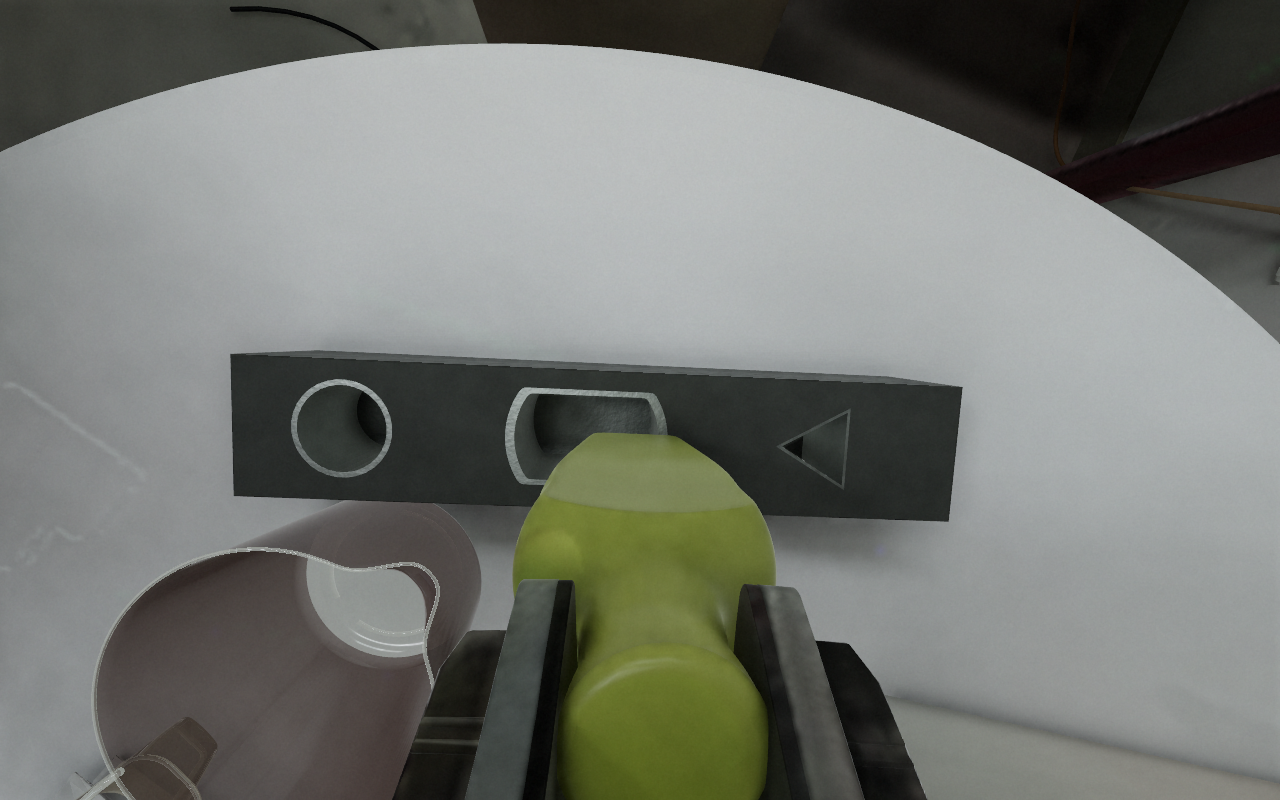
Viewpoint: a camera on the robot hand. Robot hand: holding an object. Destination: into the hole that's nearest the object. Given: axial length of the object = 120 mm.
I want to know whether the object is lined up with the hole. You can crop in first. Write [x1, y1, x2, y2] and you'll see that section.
[340, 230, 910, 800]
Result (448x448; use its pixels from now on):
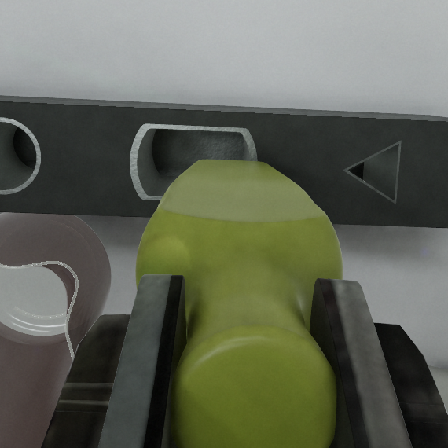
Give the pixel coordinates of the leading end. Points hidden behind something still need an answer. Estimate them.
(230, 189)
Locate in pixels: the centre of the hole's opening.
(193, 164)
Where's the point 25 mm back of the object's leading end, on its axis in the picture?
(232, 206)
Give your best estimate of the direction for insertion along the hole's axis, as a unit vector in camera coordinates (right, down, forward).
[-0.04, -0.10, 0.99]
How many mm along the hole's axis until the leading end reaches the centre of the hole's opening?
Can't tell exactly when looking along the axis: about 0 to 4 mm. A look from the side would help.
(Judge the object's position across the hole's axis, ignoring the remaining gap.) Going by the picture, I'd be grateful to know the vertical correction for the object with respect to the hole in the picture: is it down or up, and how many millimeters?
Up, 9.3 mm
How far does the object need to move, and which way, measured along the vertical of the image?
9.3 mm toward the top
